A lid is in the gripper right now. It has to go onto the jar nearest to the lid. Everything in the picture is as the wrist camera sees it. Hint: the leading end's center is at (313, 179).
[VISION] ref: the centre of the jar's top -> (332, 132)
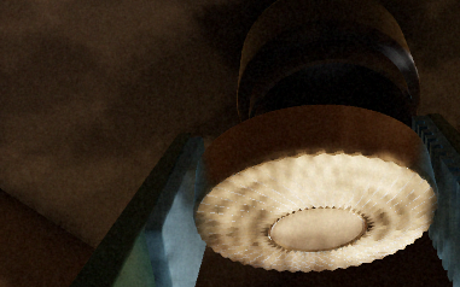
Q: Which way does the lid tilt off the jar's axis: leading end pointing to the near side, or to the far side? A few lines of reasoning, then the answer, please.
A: If it were straight, the lid would be seen about 43° from end-on
It's seen about 58° from end-on
Its rear end leans 58 - 43 = 15° to the far side, so its leading end points to the near side
Final answer: Near side
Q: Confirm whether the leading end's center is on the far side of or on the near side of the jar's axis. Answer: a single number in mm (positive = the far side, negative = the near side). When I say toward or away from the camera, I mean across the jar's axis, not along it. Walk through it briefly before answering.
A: Leading end at (313, 179), jar at (332, 132)
Gap along the axis ≈ 22.4 mm
Pushed straight on, it lands at (309, 122)
Its miss has a component of 12.1 px to the near side
Scale that way ≈ 2.9 px/mm
Offset = 12.1 / 2.9 = 4.2 mm
Final answer: -4.2
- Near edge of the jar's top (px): (326, 58)
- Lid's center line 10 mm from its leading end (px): (316, 216)
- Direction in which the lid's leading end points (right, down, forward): [-0.06, -0.80, 0.60]
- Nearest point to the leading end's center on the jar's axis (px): (339, 189)
